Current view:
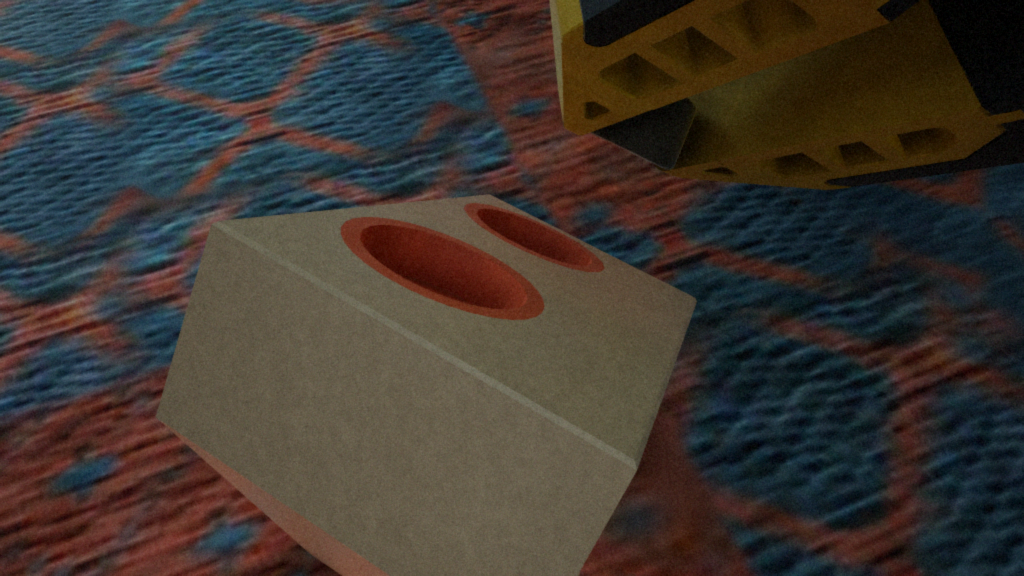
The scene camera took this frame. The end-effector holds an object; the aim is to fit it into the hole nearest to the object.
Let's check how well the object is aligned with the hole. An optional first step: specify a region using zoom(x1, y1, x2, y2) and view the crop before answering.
zoom(430, 70, 750, 390)
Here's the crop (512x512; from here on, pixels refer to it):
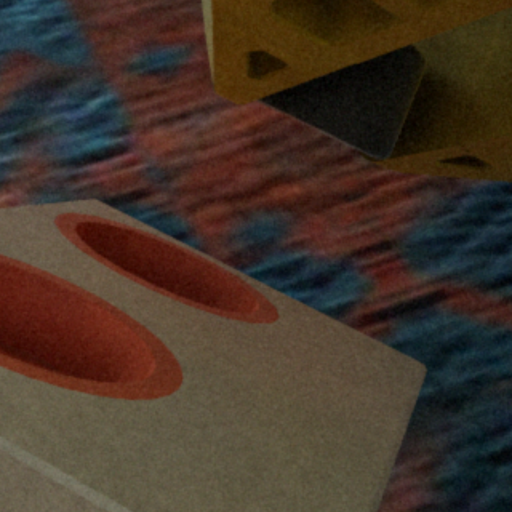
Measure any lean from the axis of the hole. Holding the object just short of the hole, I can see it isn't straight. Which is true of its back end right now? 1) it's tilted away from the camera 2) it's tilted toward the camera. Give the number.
1
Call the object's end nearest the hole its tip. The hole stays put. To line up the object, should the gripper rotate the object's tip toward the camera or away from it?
Rotate the tip 3° away from the camera.
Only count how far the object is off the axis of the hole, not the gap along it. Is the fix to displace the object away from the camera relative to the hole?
No
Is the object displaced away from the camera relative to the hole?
Yes
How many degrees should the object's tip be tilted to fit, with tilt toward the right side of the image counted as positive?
2°
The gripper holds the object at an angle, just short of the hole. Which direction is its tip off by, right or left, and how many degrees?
Left, 2 degrees
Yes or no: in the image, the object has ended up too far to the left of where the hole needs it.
No
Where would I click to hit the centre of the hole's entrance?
(167, 265)
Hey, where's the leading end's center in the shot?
(298, 120)
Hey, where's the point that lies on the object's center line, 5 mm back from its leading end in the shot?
(315, 85)
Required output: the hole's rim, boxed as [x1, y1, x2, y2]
[74, 221, 259, 312]
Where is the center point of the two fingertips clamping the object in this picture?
(290, 89)
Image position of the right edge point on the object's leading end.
(385, 163)
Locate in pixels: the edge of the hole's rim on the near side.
(155, 285)
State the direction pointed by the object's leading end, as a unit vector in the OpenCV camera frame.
[-0.42, 0.87, 0.24]
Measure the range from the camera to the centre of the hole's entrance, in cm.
14.3 cm
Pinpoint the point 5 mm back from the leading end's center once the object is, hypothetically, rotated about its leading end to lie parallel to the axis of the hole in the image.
(315, 84)
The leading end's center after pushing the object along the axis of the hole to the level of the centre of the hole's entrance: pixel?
(222, 282)
